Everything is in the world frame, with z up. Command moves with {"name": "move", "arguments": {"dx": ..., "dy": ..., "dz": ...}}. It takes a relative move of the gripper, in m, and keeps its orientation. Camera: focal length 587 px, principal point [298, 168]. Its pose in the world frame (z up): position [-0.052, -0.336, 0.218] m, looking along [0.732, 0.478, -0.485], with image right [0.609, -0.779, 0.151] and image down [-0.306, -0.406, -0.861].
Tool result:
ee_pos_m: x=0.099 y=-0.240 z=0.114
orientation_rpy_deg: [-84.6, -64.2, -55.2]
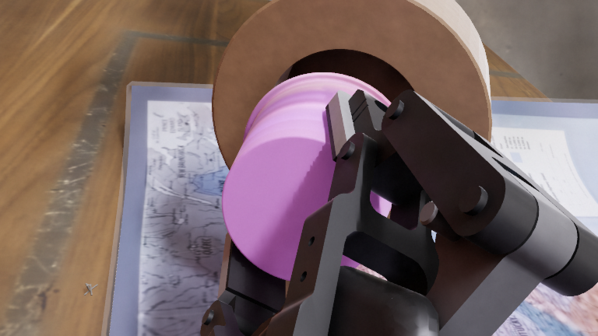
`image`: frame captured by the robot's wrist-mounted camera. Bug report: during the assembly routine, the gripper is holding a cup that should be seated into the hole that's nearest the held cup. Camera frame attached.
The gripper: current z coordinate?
0.114 m
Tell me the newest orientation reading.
[-84.6, -64.2, -55.2]
